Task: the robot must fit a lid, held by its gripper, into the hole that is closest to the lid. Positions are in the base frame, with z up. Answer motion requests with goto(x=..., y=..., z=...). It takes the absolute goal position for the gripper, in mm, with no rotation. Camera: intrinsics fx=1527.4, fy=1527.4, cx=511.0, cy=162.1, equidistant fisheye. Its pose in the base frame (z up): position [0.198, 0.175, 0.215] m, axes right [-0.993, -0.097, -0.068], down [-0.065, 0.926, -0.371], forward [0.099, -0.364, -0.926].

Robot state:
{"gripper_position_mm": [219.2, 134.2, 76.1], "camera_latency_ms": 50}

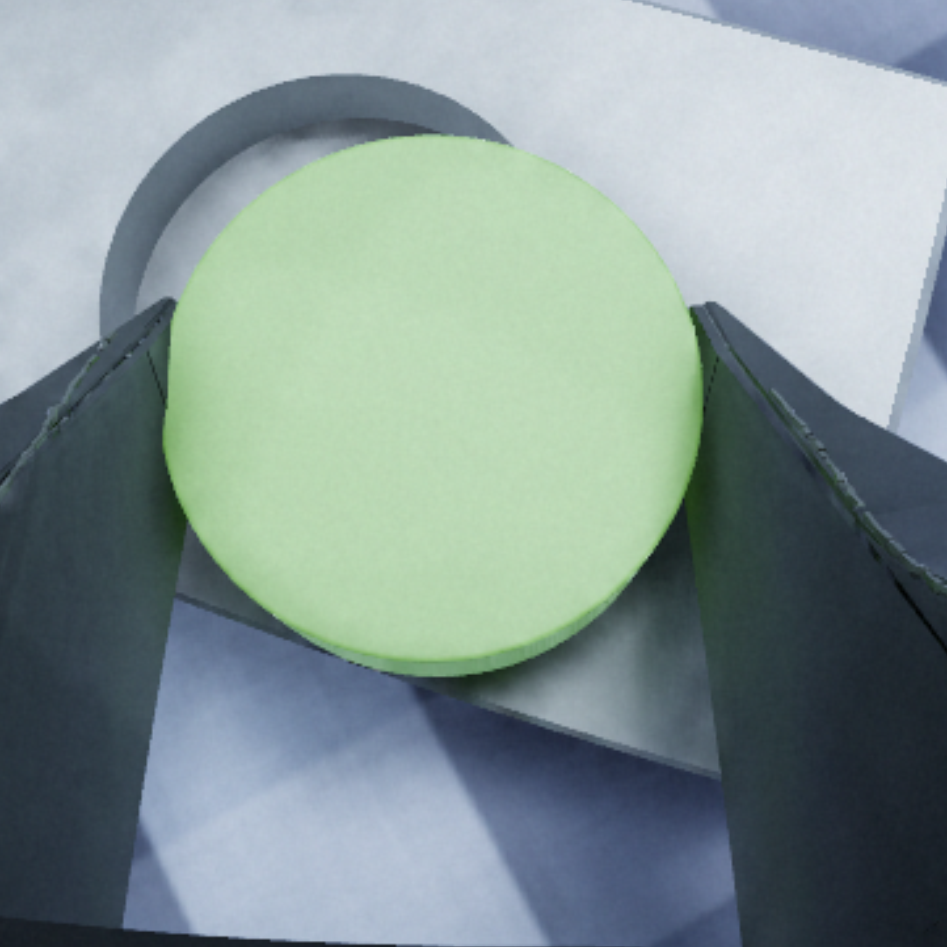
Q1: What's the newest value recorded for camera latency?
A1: 50 ms
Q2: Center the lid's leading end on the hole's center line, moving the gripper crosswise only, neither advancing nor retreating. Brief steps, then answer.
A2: Now at [219.2, 134.2, 76.1]
Move by [14.7, -16.3, 0.0]
x: 219.2 + 14.7 = 233.9
y: 134.2 - 16.3 = 117.9
z: 76.1 + 0.0 = 76.1
Answer: goto(x=233.9, y=117.9, z=76.1)
